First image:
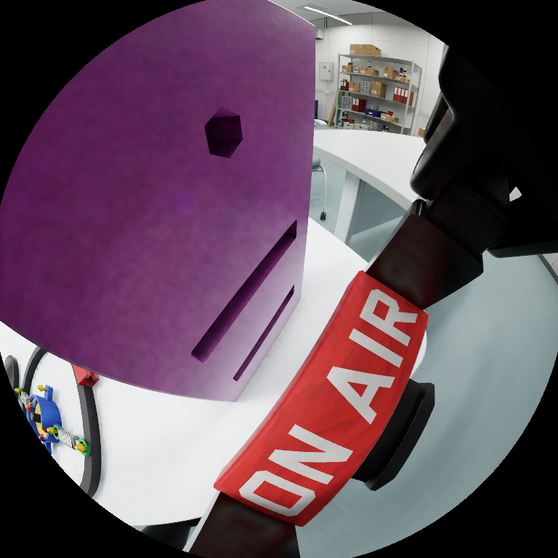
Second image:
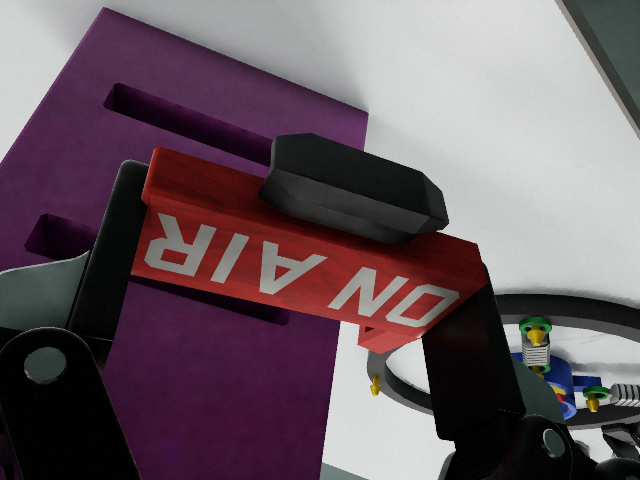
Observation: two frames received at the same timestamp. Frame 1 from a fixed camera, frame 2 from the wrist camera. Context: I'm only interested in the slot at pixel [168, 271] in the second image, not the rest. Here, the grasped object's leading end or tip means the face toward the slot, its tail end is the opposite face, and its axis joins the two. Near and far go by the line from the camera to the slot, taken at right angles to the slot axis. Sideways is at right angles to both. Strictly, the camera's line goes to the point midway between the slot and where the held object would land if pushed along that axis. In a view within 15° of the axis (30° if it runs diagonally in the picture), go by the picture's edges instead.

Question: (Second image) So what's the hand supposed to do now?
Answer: Swing the grasped object's tail end 2° to the left and 9° toward the viewer, pivoting on its leading end. Twist it 7° clockwise, as seen from its tail end. Shift the grasped object 29 mm to the left and 7 mm away from the viewer. Then guide it straight in.
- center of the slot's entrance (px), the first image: [254, 281]
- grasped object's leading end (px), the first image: [292, 382]
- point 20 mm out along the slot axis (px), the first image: [299, 302]
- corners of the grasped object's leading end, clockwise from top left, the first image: [361, 266], [209, 488], [220, 470], [348, 283]
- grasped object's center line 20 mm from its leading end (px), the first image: [354, 416]
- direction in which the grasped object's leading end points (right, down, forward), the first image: [-0.83, -0.51, 0.22]
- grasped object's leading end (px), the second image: [286, 289]
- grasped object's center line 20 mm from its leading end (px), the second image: [321, 241]
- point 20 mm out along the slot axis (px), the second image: [178, 237]
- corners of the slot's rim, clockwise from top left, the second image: [43, 211], [294, 289], [287, 327], [21, 249]
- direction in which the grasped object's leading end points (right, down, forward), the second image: [-0.42, 0.58, 0.70]
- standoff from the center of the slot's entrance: 31 mm
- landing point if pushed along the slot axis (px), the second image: [253, 334]
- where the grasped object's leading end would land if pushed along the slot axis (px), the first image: [200, 326]
